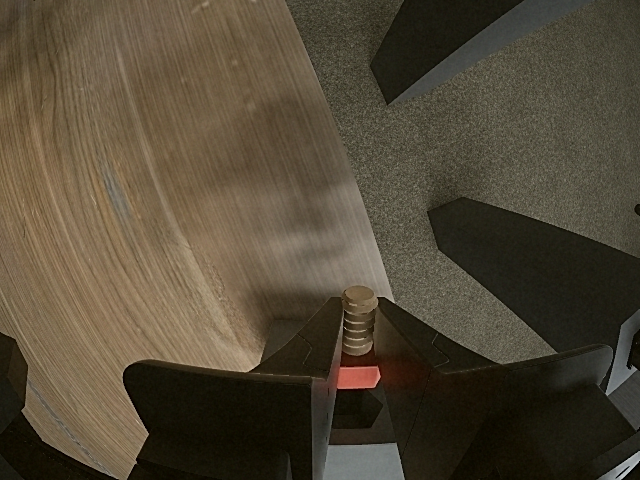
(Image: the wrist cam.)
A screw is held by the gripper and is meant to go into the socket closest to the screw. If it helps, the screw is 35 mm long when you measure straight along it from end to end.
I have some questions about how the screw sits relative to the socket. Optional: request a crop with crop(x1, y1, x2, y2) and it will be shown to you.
crop(240, 200, 520, 480)
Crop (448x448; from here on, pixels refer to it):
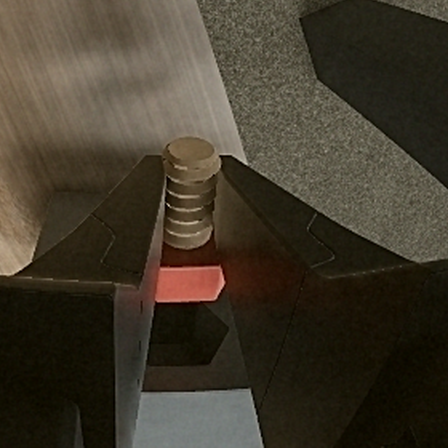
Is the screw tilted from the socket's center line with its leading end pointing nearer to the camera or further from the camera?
further
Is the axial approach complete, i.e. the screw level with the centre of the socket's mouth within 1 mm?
no
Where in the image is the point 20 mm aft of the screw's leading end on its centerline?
(187, 204)
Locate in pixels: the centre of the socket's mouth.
(175, 330)
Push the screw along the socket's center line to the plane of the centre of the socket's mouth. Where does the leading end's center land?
(173, 335)
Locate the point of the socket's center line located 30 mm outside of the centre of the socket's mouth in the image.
(185, 247)
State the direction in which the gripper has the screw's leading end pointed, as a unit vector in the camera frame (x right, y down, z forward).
[-0.01, 0.93, 0.37]
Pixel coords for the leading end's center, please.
(181, 266)
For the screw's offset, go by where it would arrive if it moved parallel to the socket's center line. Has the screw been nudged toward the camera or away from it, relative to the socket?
Toward it
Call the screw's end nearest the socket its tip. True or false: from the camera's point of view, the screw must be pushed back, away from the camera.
True
